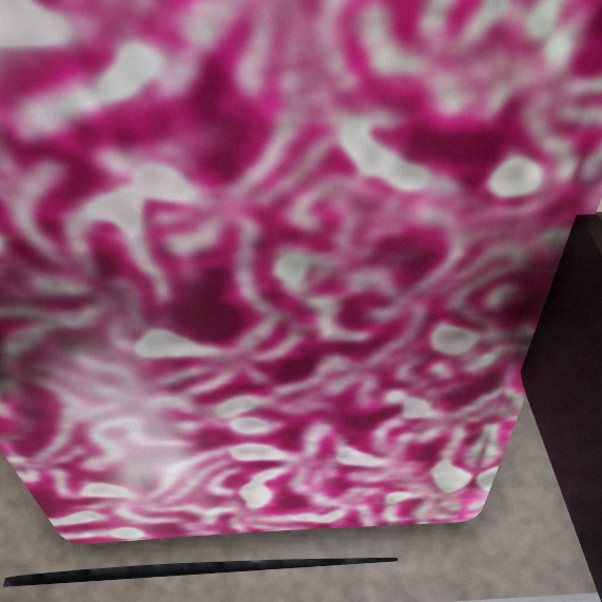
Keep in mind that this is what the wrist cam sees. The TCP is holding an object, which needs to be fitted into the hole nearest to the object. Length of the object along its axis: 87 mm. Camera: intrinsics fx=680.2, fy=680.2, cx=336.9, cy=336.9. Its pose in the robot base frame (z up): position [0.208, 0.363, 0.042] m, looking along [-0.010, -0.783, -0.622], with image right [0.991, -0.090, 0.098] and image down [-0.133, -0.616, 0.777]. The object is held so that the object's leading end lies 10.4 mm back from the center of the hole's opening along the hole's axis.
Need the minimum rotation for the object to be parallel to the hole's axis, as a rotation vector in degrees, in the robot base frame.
[3, 0, -1]
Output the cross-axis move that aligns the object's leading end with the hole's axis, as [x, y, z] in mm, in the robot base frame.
[-10.9, 1.5, 0.5]
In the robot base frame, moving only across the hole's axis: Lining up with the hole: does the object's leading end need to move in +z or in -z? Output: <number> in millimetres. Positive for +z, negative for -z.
0.5
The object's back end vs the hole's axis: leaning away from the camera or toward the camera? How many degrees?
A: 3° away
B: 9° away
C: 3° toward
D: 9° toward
A
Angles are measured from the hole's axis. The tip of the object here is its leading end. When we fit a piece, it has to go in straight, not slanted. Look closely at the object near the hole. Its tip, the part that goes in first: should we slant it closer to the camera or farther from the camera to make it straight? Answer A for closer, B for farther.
B
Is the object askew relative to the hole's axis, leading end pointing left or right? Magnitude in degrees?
Right, 1°
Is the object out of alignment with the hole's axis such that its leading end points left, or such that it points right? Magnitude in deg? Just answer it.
Right, 1°
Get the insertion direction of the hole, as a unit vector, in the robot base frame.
[-0.14, -0.99, 0.00]
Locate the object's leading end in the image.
[276, 531]
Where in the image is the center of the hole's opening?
[205, 567]
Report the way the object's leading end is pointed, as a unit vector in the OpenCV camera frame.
[-0.02, 0.66, 0.75]
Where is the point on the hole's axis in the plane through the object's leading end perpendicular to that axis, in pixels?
[198, 540]
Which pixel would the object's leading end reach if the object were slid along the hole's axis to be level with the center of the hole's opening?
[277, 558]
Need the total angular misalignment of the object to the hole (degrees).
3°
